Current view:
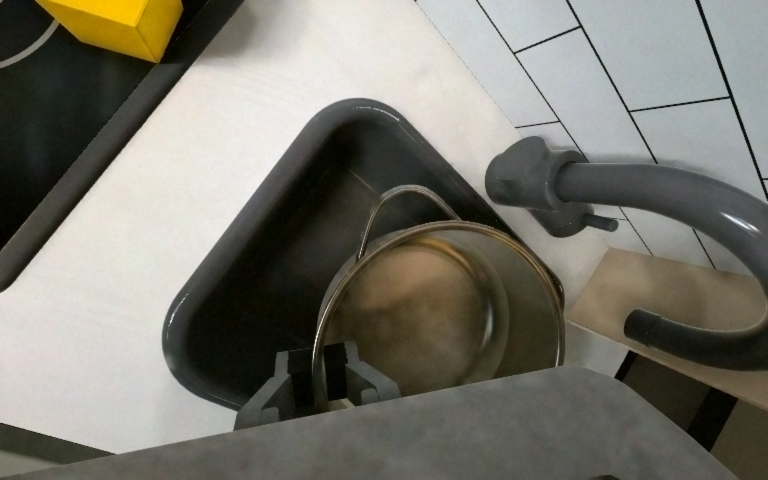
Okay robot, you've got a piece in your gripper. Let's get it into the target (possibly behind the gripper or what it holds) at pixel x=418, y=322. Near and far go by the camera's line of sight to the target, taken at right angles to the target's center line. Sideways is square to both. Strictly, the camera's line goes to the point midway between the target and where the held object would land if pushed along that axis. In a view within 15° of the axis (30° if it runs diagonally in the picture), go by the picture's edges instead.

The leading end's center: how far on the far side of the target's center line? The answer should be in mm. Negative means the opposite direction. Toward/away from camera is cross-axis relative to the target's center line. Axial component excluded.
-11
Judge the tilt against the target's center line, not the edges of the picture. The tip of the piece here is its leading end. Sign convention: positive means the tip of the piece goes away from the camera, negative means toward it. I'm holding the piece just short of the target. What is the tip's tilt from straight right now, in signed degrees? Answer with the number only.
12
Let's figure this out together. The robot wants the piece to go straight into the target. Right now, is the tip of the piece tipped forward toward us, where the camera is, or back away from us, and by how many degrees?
Back away from us, 12 degrees.
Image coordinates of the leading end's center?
(411, 322)
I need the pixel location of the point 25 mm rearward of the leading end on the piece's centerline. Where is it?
(427, 336)
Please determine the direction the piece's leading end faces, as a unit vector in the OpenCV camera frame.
[-0.25, -0.07, 0.97]
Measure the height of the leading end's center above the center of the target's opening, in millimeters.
9
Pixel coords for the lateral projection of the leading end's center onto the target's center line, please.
(426, 328)
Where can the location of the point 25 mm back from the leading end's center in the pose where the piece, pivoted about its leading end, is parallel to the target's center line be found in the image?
(434, 340)
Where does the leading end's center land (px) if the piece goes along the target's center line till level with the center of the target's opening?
(404, 316)
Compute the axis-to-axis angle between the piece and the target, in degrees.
12
